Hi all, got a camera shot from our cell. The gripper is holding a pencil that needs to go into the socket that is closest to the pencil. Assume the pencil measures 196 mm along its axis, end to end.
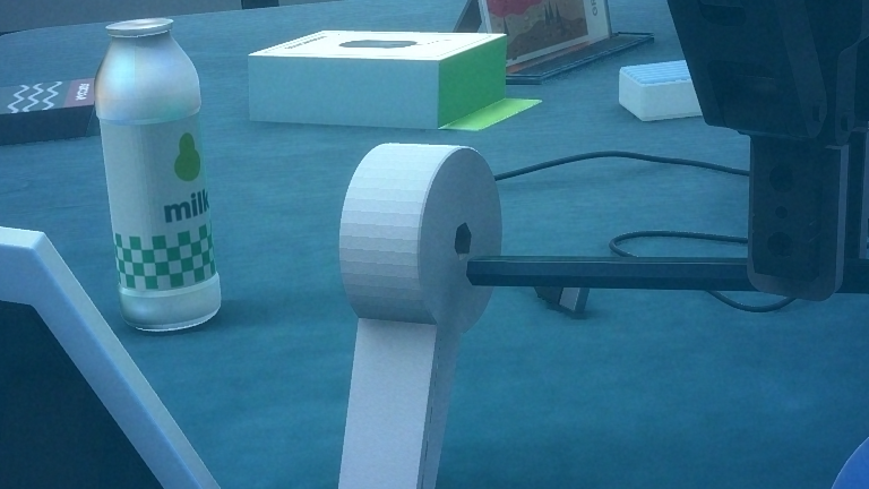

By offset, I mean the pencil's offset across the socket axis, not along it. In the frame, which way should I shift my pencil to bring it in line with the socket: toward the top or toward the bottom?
top

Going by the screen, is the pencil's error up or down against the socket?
The error is down on the screen.

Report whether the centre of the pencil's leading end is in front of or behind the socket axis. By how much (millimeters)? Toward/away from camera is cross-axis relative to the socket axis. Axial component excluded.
2.8 mm in front

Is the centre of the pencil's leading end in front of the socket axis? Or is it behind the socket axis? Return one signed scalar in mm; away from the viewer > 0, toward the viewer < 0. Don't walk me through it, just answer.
-2.8

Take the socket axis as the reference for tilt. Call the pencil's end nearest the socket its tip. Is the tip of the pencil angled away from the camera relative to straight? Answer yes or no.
yes

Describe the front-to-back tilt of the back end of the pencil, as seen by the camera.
Leaning toward the camera

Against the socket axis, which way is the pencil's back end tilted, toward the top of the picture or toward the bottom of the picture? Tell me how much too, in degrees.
2.9° up

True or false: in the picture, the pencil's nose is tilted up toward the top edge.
False

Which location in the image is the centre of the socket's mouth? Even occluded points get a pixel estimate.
[462, 241]

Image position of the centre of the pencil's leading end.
[473, 270]

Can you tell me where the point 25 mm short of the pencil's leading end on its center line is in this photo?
[553, 271]

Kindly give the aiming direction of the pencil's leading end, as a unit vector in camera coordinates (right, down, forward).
[-0.83, 0.00, 0.56]

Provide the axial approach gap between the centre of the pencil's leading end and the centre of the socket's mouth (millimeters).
5.2

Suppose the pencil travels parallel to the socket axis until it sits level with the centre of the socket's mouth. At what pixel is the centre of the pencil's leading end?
[456, 269]

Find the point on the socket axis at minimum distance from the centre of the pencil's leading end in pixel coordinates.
[480, 242]

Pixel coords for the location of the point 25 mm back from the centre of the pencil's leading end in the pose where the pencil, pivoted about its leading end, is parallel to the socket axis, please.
[558, 276]
